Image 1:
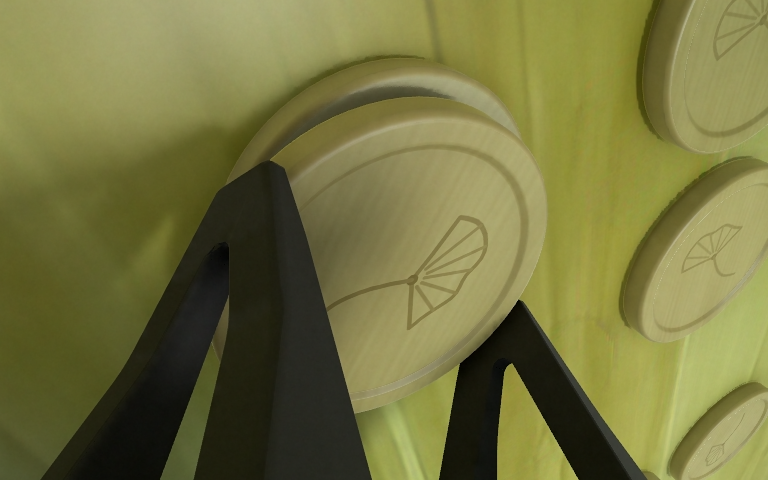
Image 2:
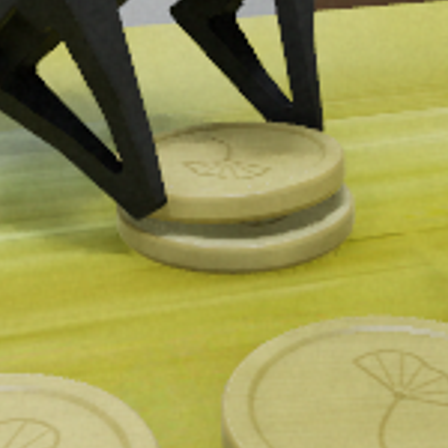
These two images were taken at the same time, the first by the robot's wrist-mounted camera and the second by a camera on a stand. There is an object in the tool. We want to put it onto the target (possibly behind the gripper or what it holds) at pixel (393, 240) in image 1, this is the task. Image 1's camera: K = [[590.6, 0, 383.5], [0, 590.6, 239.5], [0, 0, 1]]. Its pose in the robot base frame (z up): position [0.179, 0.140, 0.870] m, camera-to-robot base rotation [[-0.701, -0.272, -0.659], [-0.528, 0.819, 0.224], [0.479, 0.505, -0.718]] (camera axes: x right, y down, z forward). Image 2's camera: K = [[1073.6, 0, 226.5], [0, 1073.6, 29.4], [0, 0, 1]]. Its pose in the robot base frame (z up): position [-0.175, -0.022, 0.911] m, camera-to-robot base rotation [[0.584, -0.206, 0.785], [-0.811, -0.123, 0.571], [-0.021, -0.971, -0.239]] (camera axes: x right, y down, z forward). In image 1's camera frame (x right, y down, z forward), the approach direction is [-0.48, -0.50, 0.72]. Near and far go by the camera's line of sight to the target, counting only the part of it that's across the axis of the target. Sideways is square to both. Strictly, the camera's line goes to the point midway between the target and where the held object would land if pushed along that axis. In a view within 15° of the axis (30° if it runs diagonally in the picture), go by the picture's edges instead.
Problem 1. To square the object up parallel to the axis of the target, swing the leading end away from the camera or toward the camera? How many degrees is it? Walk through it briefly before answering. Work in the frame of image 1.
If it were straight, the object would be seen about 45° from end-on
It's seen about 46° from end-on
Its rear end leans 46 - 45 = 1° away from the camera, so its leading end points toward the camera
Final answer: Away, 1 deg
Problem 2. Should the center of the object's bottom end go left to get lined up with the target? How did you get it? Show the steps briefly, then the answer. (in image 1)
Leading end at [379, 262], target at [393, 240]
Gap along the axis ≈ 3.1 mm
Pushed straight on, it lands at [373, 254]
Its miss has a component of 24.9 px left
Scale that way ≈ 4.47 px/mm
Offset = 24.9 / 4.47 = 5.6 mm
Final answer: No
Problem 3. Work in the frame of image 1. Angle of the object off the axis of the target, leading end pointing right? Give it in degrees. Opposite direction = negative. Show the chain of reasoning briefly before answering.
Leading end at [379, 262]
10 mm back along its center line: [400, 289]
If it were straight, that would be at [402, 287]
The difference has a component of 2.6 px left
At about 4.83 px/mm, that's 2.6 / 4.83 = 0.5 mm
Its rear end leans asin(0.5 / 10) = 3° that way, so its leading end points right
Final answer: 3
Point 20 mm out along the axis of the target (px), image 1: [442, 290]
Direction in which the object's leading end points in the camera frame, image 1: [-0.44, -0.55, 0.71]
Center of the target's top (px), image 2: [235, 196]
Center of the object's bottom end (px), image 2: [228, 181]
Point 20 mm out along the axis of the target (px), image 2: [234, 137]
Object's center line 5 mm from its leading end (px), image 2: [227, 166]
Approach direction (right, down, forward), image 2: [0.02, 0.97, 0.24]
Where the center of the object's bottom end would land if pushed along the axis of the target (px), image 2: [228, 190]
